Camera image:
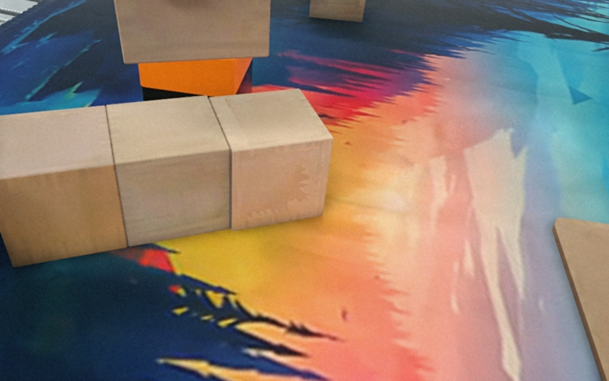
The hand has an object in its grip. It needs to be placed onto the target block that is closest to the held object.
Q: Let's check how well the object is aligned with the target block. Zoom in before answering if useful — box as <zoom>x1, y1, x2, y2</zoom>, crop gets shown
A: <zoom>0, 0, 350, 350</zoom>
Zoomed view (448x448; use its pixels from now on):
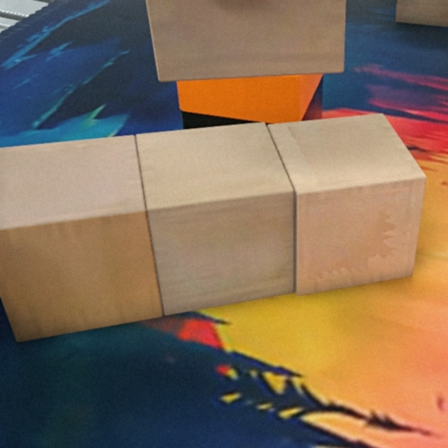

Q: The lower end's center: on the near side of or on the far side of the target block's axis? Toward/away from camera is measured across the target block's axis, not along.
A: Near side

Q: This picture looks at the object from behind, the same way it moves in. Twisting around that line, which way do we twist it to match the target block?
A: Counterclockwise.

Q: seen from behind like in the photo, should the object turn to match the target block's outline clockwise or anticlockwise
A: anticlockwise

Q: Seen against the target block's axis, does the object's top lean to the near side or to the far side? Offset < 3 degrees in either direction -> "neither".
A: neither

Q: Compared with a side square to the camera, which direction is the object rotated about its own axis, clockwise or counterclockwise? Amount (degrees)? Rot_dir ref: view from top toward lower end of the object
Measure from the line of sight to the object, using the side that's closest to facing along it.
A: Counterclockwise, 4 degrees
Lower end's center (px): (245, 39)
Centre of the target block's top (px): (211, 160)
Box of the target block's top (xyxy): [134, 121, 295, 209]
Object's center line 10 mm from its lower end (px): (244, 11)
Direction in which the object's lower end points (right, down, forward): [-0.07, 0.76, 0.64]
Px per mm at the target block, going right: 2.4
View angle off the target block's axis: 58 degrees
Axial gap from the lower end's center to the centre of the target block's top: 64.9 mm
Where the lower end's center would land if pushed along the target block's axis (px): (252, 192)
